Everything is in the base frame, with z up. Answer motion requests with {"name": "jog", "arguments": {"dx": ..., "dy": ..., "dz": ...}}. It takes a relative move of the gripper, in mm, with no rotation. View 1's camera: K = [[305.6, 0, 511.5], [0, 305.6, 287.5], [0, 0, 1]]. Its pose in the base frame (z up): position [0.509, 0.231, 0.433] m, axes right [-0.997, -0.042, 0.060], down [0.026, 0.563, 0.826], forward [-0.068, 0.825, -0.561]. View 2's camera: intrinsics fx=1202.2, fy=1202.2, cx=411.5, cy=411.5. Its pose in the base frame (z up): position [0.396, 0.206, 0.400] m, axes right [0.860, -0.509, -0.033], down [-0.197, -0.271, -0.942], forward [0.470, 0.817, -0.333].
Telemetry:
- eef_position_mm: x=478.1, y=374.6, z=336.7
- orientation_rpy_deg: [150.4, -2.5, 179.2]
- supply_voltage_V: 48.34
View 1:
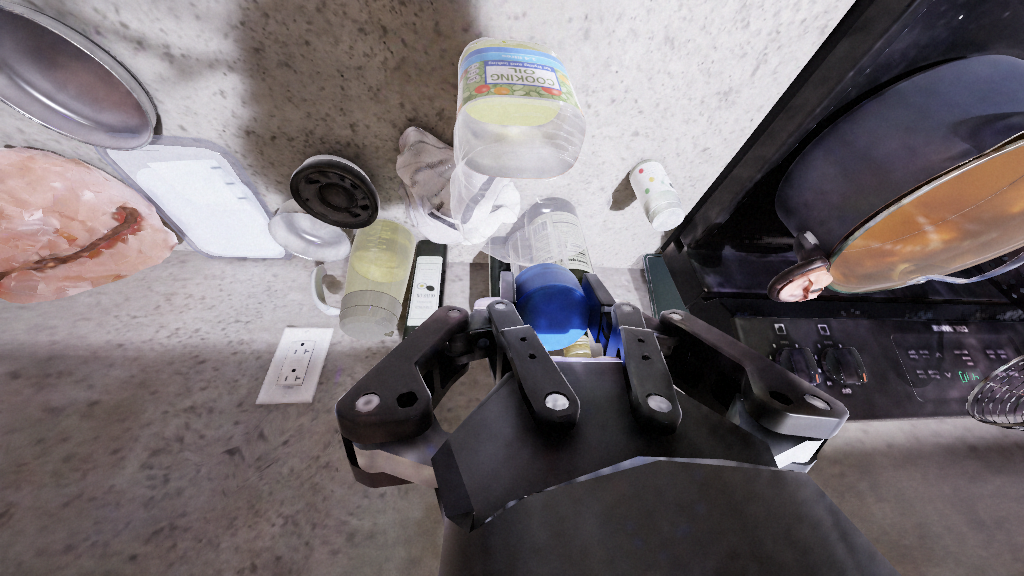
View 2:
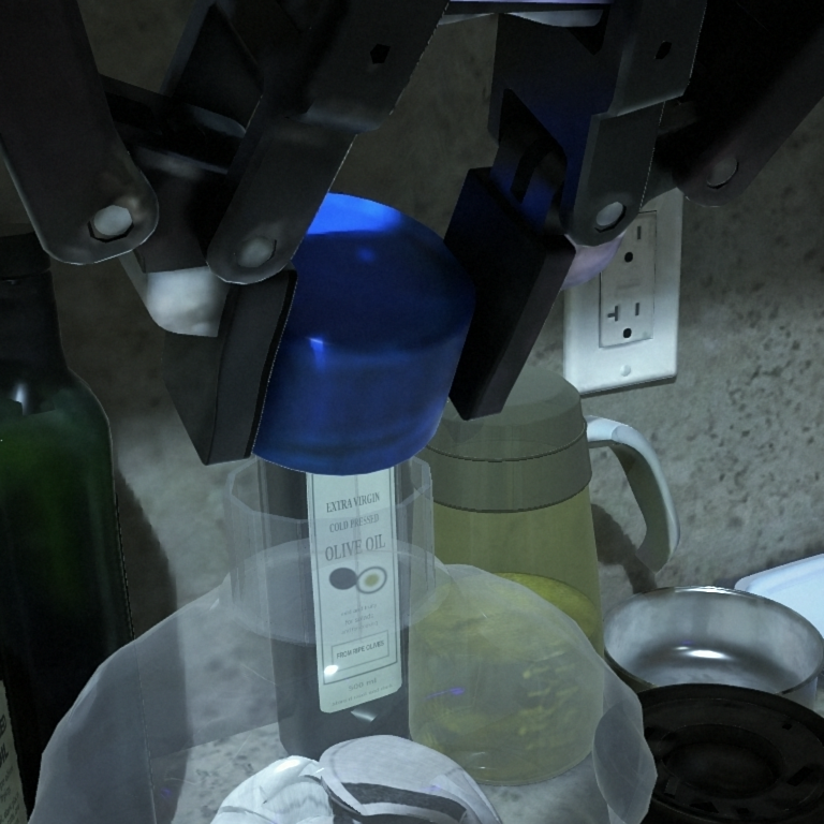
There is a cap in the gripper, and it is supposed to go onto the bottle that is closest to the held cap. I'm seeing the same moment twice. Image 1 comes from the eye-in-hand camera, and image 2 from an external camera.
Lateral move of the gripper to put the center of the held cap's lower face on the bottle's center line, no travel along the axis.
{"name": "jog", "arguments": {"dx": 0.5, "dy": -0.5, "dz": 0.0}}
